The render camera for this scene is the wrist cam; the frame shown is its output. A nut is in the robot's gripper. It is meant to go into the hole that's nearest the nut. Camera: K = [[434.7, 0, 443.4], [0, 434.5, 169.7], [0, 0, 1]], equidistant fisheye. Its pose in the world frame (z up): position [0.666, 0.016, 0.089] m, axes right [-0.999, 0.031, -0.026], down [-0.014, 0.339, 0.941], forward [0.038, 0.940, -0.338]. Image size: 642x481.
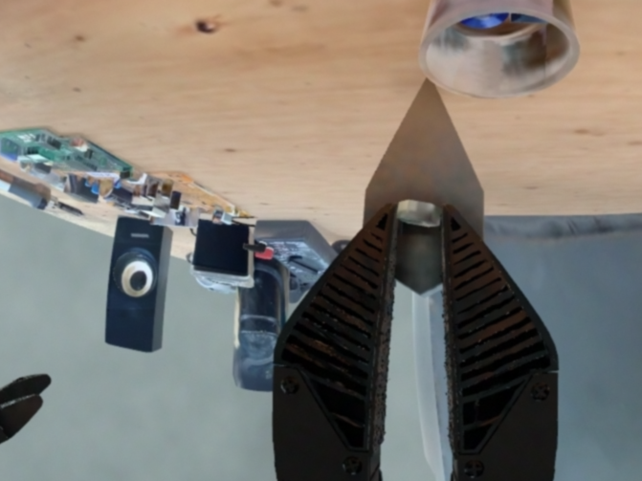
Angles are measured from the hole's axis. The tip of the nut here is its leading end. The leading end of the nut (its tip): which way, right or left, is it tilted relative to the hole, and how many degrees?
Left, 3.7°
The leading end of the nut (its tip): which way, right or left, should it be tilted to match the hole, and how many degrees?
Right, 3.7°
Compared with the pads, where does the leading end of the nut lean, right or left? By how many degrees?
0.2 degrees left
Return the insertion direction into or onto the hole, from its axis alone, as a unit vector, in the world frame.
[0.00, 1.00, 0.00]
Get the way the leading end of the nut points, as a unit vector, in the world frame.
[0.07, 1.00, -0.05]
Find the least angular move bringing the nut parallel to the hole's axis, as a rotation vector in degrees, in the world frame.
[3, 0, 4]
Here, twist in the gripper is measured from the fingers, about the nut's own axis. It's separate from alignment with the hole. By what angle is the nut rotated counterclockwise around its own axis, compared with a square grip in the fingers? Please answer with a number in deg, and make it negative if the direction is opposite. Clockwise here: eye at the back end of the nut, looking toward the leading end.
-8.7
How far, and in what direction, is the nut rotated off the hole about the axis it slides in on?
7.9 degrees clockwise
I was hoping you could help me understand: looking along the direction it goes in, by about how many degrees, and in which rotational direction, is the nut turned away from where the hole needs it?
7.9° clockwise
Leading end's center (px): (419,217)
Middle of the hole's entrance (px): (422,224)
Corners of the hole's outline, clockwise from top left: (400,213), (445,214), (445,235), (399,234)
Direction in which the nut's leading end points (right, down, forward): [-0.03, 0.29, 0.96]
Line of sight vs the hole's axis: 13.5 degrees
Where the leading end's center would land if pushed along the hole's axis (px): (421,223)
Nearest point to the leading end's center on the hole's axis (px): (420,218)
